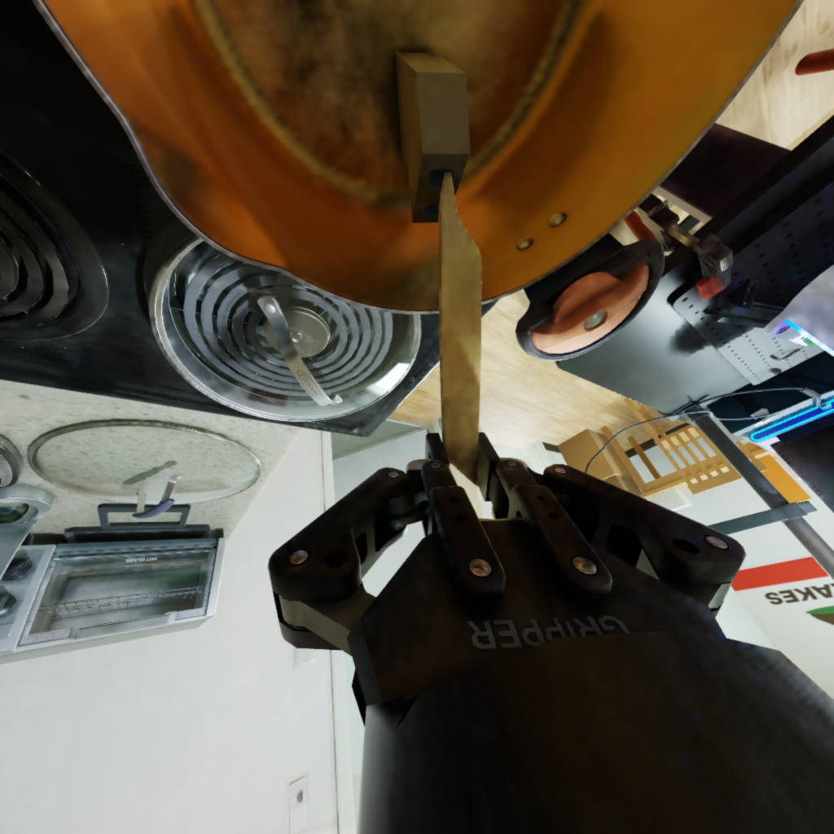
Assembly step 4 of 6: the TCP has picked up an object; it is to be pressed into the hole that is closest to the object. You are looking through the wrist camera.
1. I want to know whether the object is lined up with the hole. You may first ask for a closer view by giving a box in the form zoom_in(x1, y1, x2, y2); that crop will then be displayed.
zoom_in(380, 130, 490, 240)
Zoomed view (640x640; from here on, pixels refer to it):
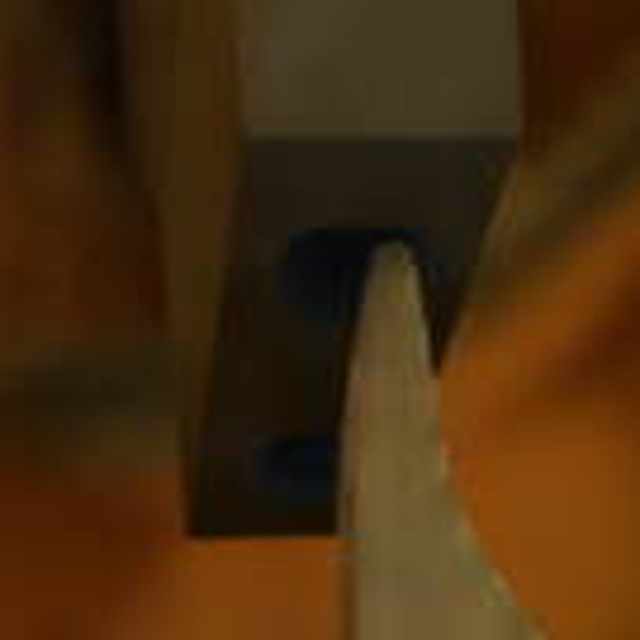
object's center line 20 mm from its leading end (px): [391, 485]
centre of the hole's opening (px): [351, 276]
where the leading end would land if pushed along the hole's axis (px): [389, 242]
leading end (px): [390, 259]
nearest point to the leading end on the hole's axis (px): [352, 293]
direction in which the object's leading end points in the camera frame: [-0.01, -1.00, -0.01]

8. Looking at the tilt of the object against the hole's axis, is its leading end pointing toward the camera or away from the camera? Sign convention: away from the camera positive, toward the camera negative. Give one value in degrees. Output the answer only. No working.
5

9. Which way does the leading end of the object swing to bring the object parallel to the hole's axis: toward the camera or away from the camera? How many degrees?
toward, 5°

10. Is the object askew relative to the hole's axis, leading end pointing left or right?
right

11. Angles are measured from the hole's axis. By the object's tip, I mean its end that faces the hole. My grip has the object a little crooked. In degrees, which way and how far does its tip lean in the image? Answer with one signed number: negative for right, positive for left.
-3°
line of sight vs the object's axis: 52°

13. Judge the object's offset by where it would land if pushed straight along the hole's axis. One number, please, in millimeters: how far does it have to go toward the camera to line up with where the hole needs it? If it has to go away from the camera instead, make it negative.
-4 mm

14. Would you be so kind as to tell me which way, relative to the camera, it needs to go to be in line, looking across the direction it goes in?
Away from the camera
